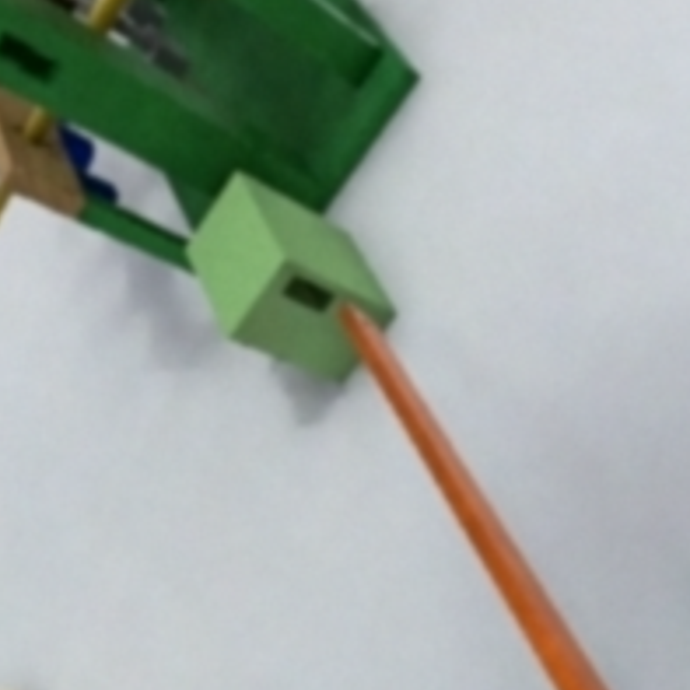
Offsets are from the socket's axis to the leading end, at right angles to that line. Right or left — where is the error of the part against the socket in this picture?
Right
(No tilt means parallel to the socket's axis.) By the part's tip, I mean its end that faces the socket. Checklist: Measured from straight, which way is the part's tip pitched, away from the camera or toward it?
The tip is pitched 14° away from the camera.
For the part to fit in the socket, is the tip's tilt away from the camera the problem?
Yes
